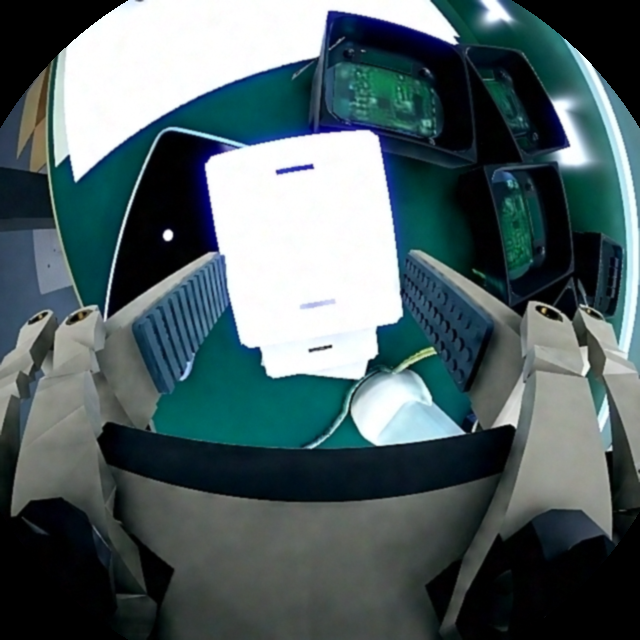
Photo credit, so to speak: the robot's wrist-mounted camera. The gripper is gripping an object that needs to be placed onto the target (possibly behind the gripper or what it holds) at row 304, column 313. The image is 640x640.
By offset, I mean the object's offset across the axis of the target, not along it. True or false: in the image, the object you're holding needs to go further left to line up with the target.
False

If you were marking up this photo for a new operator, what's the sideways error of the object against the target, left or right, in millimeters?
Left, 5.6 mm

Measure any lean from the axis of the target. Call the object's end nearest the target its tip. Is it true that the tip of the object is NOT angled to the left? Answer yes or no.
yes

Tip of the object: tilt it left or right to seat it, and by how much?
Left by 3.3°

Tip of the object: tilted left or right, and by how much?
Right by 3.3°

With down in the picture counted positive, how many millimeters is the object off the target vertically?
-34.7 mm
